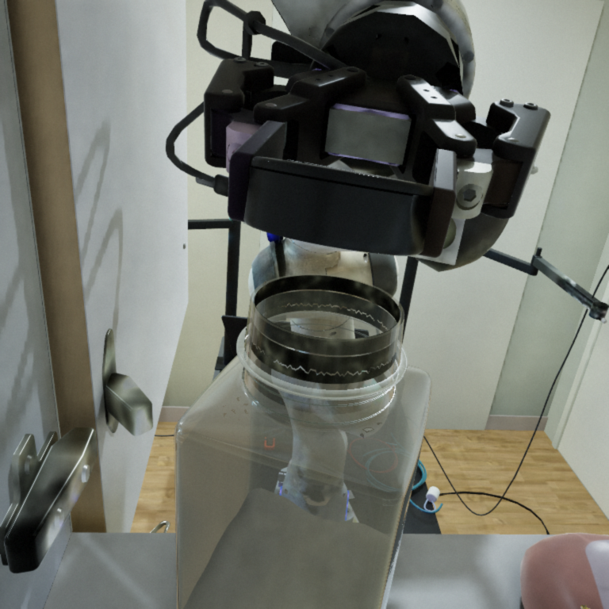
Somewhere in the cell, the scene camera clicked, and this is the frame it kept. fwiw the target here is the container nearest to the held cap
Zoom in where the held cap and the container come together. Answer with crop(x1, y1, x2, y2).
crop(210, 100, 490, 380)
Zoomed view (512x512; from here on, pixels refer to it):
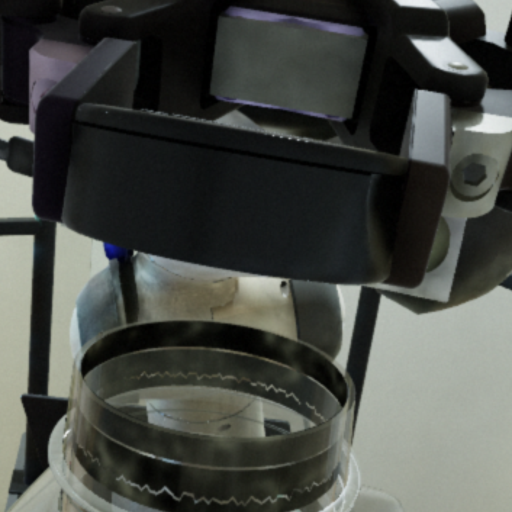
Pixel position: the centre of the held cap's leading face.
(224, 248)
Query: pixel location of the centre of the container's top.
(214, 372)
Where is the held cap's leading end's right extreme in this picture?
(387, 276)
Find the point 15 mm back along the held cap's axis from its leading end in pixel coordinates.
(240, 157)
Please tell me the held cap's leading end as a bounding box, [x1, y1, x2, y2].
[62, 217, 388, 285]
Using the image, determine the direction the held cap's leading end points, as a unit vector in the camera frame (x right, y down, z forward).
[-0.16, 0.96, 0.24]
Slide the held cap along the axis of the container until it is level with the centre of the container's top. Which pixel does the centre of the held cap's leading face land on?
(211, 362)
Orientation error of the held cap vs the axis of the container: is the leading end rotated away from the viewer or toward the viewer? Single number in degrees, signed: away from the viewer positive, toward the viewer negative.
-12
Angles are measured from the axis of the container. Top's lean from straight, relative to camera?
12° away from the camera.
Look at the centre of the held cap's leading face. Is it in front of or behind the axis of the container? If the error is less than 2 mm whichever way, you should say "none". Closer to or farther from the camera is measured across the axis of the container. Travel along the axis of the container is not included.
behind
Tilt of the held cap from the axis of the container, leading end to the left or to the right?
left
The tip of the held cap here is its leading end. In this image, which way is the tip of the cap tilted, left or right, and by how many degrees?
Left, 4 degrees
